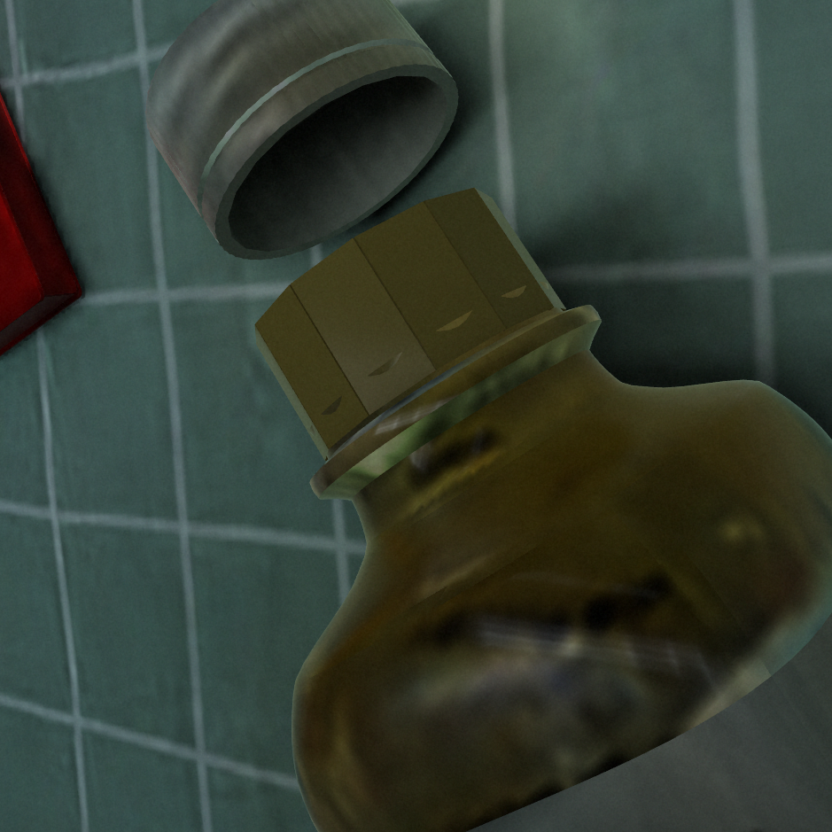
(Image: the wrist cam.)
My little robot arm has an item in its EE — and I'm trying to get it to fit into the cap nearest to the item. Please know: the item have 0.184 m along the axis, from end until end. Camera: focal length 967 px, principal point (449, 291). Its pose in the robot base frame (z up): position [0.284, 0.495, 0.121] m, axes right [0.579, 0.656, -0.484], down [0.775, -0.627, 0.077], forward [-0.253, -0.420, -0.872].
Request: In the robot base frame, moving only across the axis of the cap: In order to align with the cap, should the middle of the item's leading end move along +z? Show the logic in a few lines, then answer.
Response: Move right ≈ 4.5 mm, along [0.01, 0.89, -0.47]
Move to the far side ≈ 10.6 mm, along [0.02, -0.47, -0.88]
z: 4.5 × -0.47 + 10.6 × -0.88 = -11.4 mm
Answer: no

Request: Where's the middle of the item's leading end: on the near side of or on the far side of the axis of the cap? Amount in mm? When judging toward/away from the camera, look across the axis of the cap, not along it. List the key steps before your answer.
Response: Leading end at (374, 270), cap at (342, 169)
Gap along the axis ≈ 19.3 mm
Pushed straight in, it lands at (296, 160)
Its miss has a component of 33.9 px to the near side
Scale that way ≈ 3.2 px/mm
Offset = 33.9 / 3.2 = 10.6 mm
Answer: near side, 10.6 mm

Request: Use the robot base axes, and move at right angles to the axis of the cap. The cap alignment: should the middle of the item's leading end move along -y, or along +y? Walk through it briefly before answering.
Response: Move right ≈ 4.5 mm, along [0.01, 0.89, -0.47]
Move to the far side ≈ 10.6 mm, along [0.02, -0.47, -0.88]
y: 4.5 × 0.89 + 10.6 × -0.47 = -1.0 mm
Answer: -y

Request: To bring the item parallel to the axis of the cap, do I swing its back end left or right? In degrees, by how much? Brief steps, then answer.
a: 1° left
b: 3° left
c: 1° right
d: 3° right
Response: Leading end at (374, 270)
50 mm back along its center line: (589, 614)
If it were straight, that would be at (612, 604)
The difference has a component of 25.9 px left
At about 8.52 px/mm, that's 25.9 / 8.52 = 3.0 mm
Its back end leans asin(3.0 / 50) = 3° that way, so its leading end points right
Answer: d

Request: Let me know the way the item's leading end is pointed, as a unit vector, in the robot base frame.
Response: [-1.00, 0.09, 0.03]

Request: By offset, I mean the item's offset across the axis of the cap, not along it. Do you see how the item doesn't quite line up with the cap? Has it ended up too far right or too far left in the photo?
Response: It's ended up too far left.

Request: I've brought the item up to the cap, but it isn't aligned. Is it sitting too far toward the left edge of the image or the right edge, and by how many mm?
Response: The left edge, 4.5 mm

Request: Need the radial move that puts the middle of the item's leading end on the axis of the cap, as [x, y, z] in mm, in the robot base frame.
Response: [0.2, -1.0, -11.4]

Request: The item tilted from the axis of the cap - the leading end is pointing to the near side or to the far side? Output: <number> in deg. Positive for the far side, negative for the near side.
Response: -5

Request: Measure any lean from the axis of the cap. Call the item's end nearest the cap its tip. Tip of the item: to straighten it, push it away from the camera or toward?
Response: Away

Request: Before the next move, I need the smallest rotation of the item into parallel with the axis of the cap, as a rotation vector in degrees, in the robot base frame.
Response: [0, -3, 5]
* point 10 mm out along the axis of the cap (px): (380, 221)
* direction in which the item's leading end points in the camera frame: [-0.53, -0.83, 0.19]
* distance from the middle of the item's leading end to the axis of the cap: 11.5 mm
